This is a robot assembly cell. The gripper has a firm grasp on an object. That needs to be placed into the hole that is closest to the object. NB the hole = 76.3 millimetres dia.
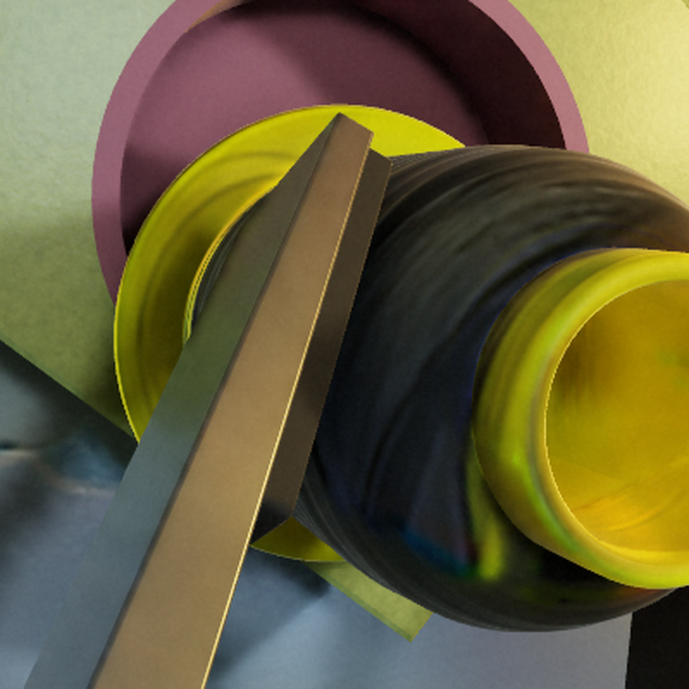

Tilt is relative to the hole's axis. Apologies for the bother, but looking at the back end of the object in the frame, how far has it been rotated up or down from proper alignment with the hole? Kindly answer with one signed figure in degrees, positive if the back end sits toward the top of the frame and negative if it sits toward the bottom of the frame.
+2°
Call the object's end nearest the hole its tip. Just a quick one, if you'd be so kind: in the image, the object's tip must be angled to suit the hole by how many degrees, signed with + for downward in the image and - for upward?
-2°
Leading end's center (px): (346, 336)
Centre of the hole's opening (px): (359, 204)
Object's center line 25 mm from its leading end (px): (395, 349)
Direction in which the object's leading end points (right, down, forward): [-0.32, -0.08, 0.95]
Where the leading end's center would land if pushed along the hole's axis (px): (344, 335)
